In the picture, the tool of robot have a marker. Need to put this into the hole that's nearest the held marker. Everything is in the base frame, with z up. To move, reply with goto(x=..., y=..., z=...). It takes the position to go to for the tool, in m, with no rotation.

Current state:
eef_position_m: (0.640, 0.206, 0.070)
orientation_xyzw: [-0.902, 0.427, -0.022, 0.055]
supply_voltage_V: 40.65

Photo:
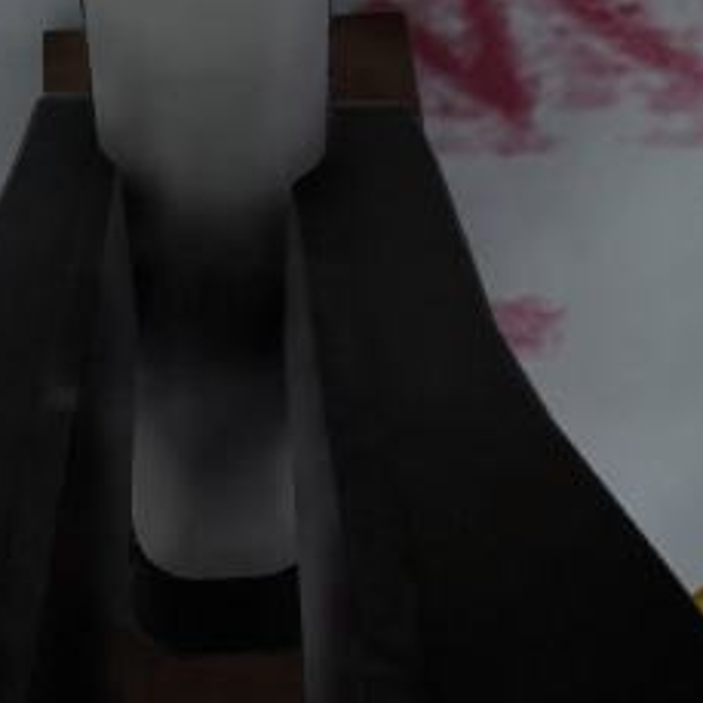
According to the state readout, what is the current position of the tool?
(0.640, 0.206, 0.070)
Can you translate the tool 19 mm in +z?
goto(x=0.640, y=0.206, z=0.089)
